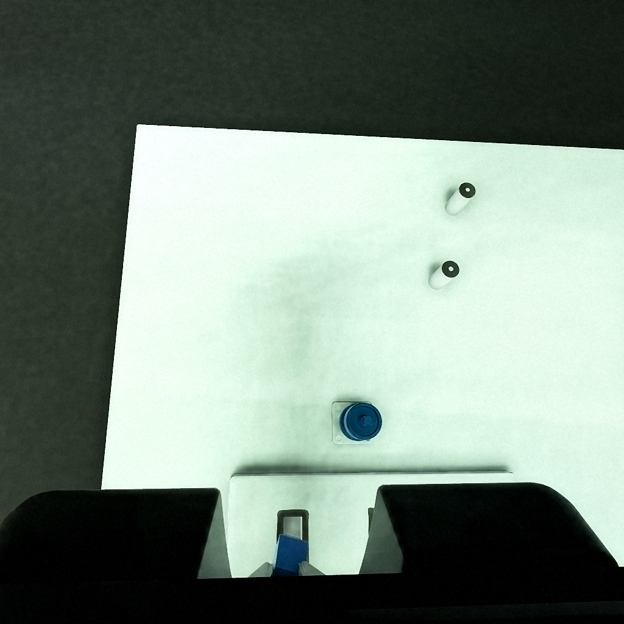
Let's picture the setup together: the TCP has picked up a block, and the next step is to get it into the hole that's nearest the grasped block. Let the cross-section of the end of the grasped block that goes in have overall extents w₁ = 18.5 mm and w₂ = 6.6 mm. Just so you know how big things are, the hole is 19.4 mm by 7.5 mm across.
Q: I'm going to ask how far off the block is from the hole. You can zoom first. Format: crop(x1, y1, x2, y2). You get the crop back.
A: crop(210, 480, 350, 620)
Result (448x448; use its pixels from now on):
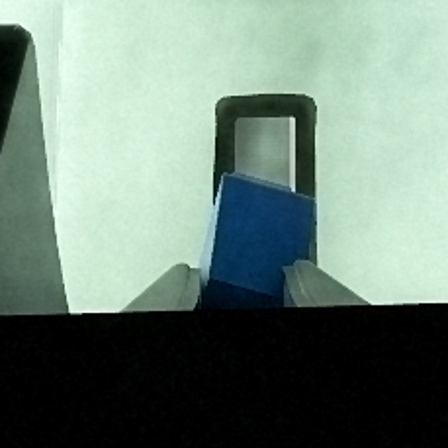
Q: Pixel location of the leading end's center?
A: (238, 271)
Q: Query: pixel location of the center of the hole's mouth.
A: (265, 204)
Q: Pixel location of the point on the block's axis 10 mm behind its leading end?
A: (239, 298)
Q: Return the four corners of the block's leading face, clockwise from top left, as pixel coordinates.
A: (232, 171), (291, 187), (244, 374), (183, 357)
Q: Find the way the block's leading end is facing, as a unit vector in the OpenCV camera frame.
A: [-0.07, 0.24, 0.97]
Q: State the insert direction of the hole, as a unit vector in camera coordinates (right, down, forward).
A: [-0.09, 0.25, 0.96]
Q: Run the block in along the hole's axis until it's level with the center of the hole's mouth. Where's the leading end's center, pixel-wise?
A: (232, 226)
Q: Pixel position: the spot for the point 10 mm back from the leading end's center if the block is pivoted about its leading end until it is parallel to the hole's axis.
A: (241, 297)
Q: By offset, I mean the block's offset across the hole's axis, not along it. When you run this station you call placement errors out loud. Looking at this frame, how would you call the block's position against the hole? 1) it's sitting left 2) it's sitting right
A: 1
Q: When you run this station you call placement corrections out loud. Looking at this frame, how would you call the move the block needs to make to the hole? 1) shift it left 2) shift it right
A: 2
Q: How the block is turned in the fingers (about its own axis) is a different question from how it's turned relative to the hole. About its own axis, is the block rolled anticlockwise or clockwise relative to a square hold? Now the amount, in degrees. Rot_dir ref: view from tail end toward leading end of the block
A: 16° clockwise
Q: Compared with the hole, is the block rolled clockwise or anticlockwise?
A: Clockwise
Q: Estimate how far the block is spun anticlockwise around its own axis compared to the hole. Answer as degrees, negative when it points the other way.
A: -15
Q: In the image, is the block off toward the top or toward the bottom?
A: Bottom
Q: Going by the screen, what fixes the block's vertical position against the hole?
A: Bring it higher
